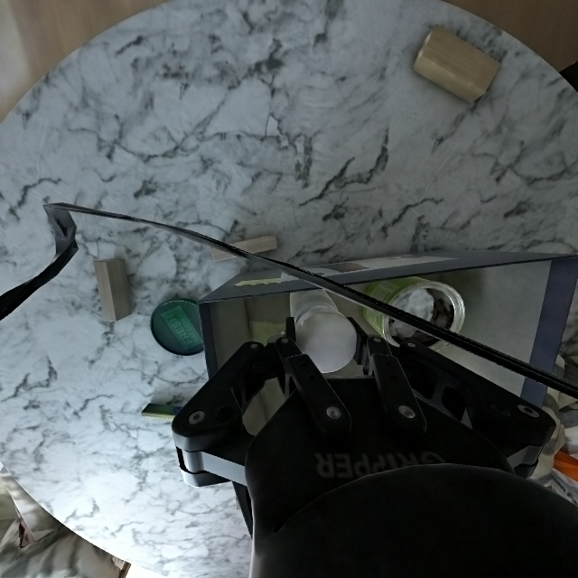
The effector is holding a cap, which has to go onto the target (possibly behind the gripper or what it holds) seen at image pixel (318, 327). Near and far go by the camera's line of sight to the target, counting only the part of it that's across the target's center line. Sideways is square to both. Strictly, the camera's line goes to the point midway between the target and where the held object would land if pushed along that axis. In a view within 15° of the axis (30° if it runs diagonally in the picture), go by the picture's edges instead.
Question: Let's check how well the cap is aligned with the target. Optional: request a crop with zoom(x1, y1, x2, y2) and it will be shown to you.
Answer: zoom(260, 280, 370, 390)
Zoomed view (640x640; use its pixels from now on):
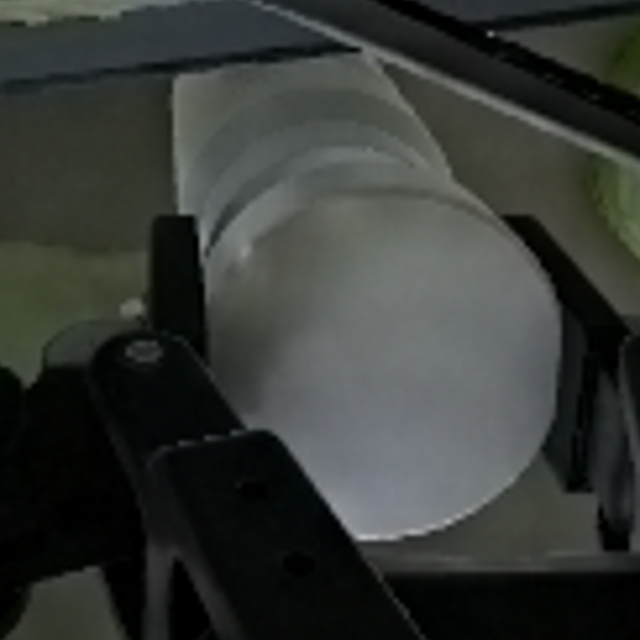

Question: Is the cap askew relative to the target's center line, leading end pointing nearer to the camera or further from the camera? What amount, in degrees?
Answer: further, 5°

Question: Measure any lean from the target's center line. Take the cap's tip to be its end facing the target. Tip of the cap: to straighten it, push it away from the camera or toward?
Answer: Toward

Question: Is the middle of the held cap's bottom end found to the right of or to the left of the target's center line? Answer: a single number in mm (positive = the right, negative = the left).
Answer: 1

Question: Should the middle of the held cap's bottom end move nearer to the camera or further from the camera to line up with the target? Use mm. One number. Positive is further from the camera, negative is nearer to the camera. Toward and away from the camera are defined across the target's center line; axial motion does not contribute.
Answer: 0

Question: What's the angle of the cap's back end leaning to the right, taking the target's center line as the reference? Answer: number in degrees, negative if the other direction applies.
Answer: 3

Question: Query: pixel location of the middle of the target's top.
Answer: x=338, y=274

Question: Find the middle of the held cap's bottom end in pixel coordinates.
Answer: x=361, y=326

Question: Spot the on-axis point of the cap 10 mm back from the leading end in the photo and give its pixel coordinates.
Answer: x=377, y=359

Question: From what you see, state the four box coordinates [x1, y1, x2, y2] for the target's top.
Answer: [202, 145, 472, 394]

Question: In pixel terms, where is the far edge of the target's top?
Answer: x=379, y=387

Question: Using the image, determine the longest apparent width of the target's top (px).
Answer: 273 px

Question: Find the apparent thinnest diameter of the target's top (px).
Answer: 242 px

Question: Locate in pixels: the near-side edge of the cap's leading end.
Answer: x=304, y=170

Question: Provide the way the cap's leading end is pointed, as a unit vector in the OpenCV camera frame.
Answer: [-0.03, -0.16, 0.99]

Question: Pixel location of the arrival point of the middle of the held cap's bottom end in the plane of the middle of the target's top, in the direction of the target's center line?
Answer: x=341, y=270
